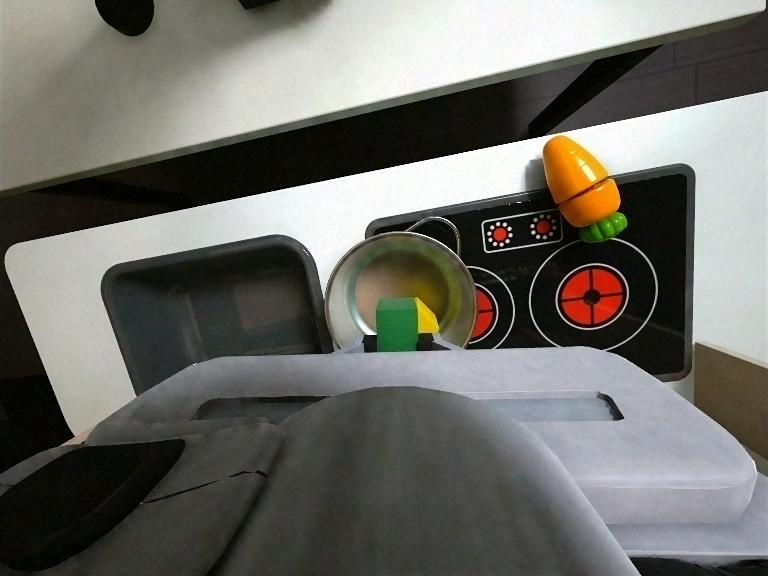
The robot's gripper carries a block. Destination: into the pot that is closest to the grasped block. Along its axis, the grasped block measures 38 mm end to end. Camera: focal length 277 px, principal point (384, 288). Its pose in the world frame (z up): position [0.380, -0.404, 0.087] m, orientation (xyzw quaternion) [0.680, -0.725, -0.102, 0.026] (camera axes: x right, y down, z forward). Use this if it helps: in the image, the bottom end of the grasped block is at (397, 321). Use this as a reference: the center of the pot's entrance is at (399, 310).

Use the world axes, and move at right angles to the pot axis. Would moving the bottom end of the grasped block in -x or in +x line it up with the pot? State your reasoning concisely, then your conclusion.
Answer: Move right ≈ -0.2 mm, along [-0.23, -0.97, 0.00]
Move away from the camera ≈ -7.4 mm, along [-0.97, 0.23, 0.00]
x: -0.2 × -0.23 + -7.4 × -0.97 = 7.2 mm
Answer: +x
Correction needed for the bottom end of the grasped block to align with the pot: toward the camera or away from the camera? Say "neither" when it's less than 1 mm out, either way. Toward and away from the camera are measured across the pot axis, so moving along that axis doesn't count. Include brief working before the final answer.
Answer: Leading end at (397, 321), pot at (399, 310)
Gap along the axis ≈ 6.6 mm
Pushed straight in, it lands at (398, 319)
Its miss has a component of 9.1 px away from the camera
Scale that way ≈ 1.23 px/mm
Offset = 9.1 / 1.23 = 7.4 mm
Answer: Toward
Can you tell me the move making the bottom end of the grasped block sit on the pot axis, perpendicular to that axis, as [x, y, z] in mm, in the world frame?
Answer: [7.3, -1.4, 0.0]
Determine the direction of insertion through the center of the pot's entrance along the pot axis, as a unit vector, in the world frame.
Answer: [0.00, 0.00, -1.00]
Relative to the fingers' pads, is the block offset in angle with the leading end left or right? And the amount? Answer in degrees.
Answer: 0 degrees
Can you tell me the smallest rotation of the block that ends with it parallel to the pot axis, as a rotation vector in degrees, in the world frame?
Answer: [-3, -1, 0]
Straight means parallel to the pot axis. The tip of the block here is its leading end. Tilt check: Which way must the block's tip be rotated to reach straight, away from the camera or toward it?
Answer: The tip must be rotated 2° toward the camera.
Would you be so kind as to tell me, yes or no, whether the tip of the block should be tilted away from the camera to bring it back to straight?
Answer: No
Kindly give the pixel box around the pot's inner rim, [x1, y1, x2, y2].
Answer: [327, 236, 474, 377]
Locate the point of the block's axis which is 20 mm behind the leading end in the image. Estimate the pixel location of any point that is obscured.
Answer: (397, 329)
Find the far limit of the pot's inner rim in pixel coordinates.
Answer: (387, 376)
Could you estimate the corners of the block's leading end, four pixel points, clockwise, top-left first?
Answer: (379, 298), (414, 297), (415, 344), (381, 345)
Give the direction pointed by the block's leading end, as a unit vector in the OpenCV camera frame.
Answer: [0.05, -0.16, 0.99]
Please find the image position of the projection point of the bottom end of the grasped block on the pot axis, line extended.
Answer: (398, 312)
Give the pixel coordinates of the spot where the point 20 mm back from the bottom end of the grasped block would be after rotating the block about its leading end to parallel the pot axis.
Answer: (396, 330)
